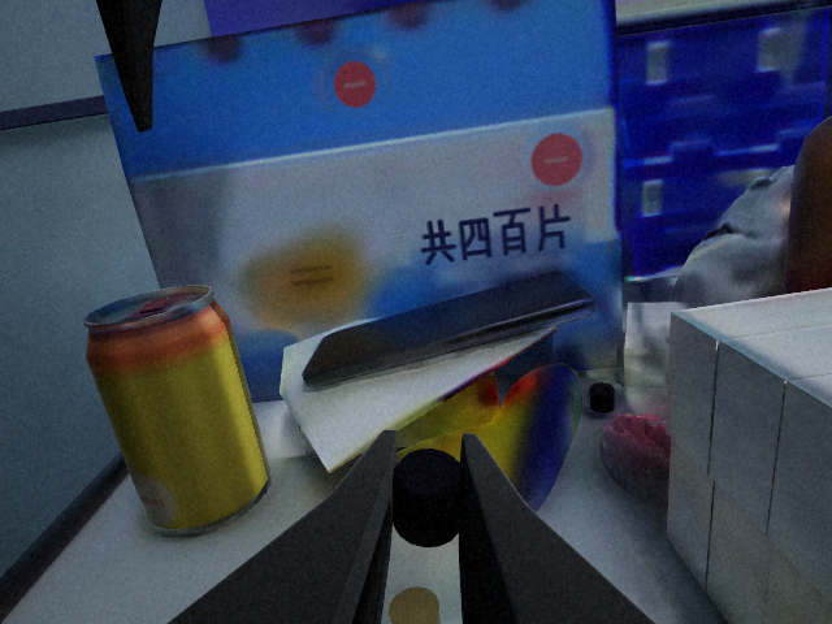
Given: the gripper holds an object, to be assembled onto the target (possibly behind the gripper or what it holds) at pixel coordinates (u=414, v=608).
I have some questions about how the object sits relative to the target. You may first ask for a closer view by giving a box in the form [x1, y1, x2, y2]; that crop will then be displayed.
[280, 354, 550, 624]
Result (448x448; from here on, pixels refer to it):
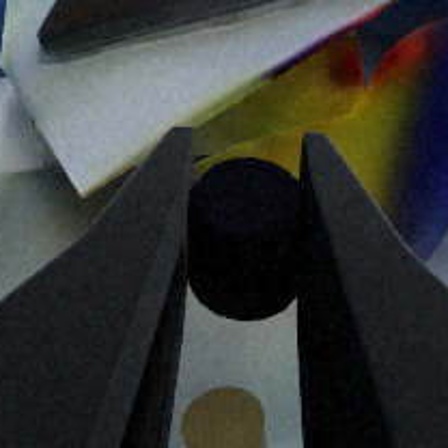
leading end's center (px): (244, 274)
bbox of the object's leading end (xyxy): [187, 230, 303, 324]
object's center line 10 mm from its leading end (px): (247, 217)
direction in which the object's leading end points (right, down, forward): [-0.02, 0.89, 0.45]
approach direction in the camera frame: [0.14, 0.94, 0.32]
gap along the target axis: 21.1 mm
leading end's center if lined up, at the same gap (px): (199, 296)
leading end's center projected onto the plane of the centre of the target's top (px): (265, 398)
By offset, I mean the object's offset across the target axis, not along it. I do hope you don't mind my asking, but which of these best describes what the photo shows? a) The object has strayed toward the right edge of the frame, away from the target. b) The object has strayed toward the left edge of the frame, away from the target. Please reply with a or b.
a
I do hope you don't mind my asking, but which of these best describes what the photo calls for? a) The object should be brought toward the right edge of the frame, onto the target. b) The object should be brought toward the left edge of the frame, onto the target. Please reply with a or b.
b
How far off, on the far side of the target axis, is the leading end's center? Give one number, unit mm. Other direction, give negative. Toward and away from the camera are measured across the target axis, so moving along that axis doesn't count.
2.3
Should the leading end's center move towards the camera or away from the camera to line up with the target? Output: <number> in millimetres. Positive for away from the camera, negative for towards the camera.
-2.3
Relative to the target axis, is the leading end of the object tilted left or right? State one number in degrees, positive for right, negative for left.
-8
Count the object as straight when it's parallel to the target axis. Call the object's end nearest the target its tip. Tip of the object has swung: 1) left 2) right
1
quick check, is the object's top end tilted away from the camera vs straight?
no
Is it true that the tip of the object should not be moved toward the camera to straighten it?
No
